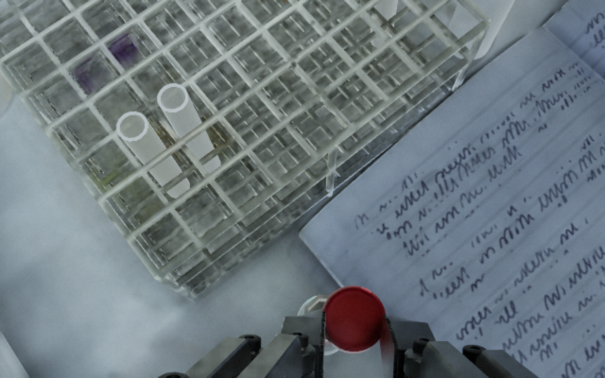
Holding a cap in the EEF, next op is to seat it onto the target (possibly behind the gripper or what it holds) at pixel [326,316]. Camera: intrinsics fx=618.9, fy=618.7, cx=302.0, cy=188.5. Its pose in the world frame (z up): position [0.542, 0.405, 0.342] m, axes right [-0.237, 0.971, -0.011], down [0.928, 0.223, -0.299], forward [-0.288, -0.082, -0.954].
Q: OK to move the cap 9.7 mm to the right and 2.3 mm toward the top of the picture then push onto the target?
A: Not yet. That move goes the wrong way. Tilt the cap's top 2 degrees to the right, pivoting on its leading end. Shift the cap 9.7 mm to the left and 2.3 mm toward the top of the picture. Then push it straight on.
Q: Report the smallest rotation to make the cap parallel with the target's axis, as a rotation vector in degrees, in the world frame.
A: [-2, 0, 0]
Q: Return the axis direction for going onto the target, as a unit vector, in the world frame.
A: [0.00, 0.00, -1.00]
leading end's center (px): (352, 321)
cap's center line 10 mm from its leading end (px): (353, 318)
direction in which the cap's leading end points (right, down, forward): [0.05, 0.30, 0.95]
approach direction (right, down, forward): [0.01, 0.30, 0.95]
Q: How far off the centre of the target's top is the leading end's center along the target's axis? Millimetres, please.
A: Unclear from nearly end-on: roughly 0 to 14 mm. A side view would settle it.
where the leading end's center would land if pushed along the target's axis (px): (351, 322)
